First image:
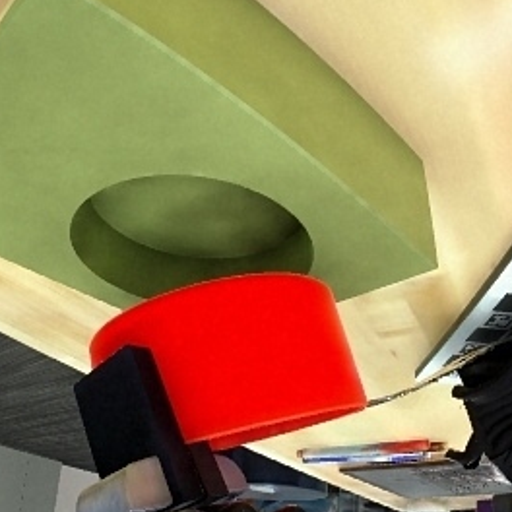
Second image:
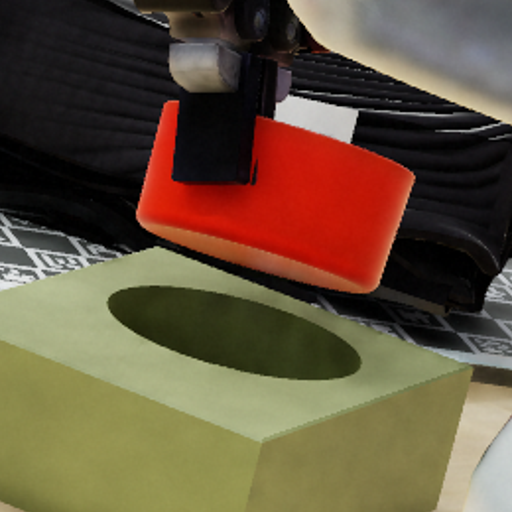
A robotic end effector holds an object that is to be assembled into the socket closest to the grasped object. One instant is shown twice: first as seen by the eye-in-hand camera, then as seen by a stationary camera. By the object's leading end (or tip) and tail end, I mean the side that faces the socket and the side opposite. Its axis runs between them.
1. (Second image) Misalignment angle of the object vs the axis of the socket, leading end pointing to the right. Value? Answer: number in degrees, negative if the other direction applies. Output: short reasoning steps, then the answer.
Leading end at (254, 259)
30 mm back along its center line: (284, 156)
If it were straight, that would be at (279, 158)
The difference has a component of 4.4 px to the right
At about 3.58 px/mm, that's 4.4 / 3.58 = 1.2 mm
Its tail end leans asin(1.2 / 30) = 2° that way, so its leading end points to the left
Answer: -2
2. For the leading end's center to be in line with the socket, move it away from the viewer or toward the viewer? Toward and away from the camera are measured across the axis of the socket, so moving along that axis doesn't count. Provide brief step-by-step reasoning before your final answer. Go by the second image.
The second image: leading end at (254, 259), socket at (234, 332)
The first image: leading end at (209, 320), socket at (190, 253)
Let g be the gap along the axis, d the offset away from the second image's camera, and s the offset to the right in the second image
s ≈ 0.4 mm
In the second image it looks 21.3 mm out along the axis: 0.96 g + 0.27 d = 21.3
In the first image it looks 8.0 mm across the axis (right is positive): 0.98 d - 0.22 s = 8.0
Solving: g = 19.9 mm, d = 8.3 mm
Answer: toward
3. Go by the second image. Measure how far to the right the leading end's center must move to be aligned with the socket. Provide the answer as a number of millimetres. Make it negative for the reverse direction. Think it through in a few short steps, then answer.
Leading end at (254, 259), socket at (234, 332)
Gap along the axis ≈ 19.7 mm
Pushed straight in, it lands at (237, 324)
Its miss has a component of 1.3 px to the right
Scale that way ≈ 3.57 px/mm
Offset = 1.3 / 3.57 = 0.4 mm
Answer: -0.4
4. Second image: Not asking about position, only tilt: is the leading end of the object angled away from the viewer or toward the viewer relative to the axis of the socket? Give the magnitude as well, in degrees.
20 deg toward
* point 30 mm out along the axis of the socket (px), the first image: (178, 346)
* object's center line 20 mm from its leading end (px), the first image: (226, 387)
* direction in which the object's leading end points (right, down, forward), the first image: [-0.22, -0.94, 0.25]
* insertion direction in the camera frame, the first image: [0.10, -0.91, 0.40]
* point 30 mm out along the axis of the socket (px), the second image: (259, 231)
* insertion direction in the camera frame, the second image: [-0.23, 0.94, 0.26]
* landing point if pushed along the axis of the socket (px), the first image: (216, 261)
